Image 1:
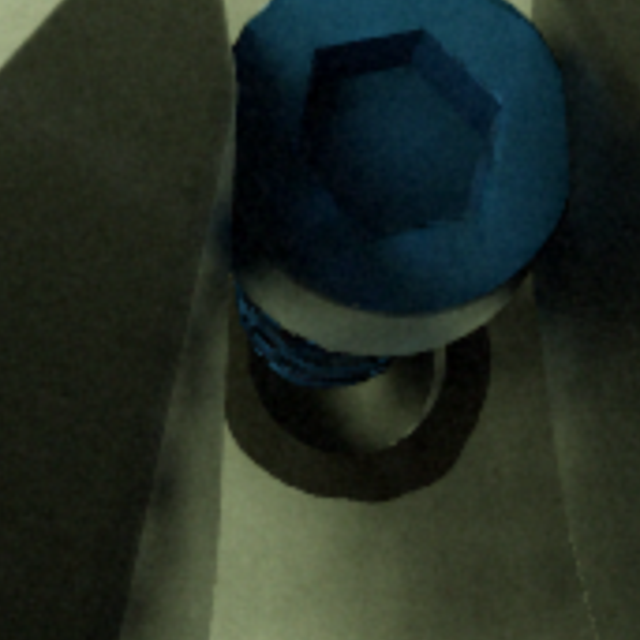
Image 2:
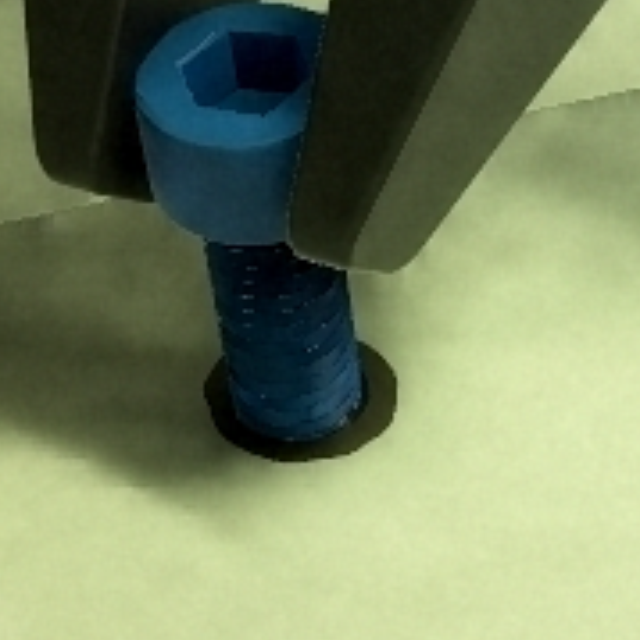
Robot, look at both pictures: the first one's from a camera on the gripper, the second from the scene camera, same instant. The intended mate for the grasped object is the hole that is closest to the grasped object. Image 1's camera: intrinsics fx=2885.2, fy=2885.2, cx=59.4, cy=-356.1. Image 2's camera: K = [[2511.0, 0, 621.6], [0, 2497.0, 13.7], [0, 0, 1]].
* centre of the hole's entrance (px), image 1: (346, 351)
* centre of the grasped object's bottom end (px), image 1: (326, 292)
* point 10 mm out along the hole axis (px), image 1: (354, 341)
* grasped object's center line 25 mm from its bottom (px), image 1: (387, 152)
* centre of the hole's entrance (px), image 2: (302, 392)
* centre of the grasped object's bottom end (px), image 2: (297, 397)
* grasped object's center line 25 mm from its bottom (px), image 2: (252, 111)
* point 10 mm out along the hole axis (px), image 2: (305, 276)
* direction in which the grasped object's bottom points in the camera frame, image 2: [0.02, 0.76, 0.64]
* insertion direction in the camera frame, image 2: [-0.09, 0.82, 0.56]
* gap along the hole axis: 0.002 m
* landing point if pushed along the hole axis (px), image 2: (297, 419)
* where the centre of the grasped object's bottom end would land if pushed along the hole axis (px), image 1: (325, 295)

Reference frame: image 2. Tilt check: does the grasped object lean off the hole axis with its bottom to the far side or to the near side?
far side

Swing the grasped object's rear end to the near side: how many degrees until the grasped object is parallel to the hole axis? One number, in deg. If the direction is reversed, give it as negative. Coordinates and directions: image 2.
-5

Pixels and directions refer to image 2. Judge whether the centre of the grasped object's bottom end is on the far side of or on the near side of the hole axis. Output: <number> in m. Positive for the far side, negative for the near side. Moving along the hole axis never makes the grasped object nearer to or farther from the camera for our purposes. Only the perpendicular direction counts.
-0.003

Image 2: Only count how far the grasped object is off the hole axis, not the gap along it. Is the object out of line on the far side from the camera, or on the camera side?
On the camera side, 3 mm.

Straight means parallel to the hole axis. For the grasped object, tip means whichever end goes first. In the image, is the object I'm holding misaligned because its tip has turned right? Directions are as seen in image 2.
Yes

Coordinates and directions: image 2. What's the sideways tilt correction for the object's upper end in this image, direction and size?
Right, 7°

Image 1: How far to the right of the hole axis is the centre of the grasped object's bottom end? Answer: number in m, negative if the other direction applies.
-0.001
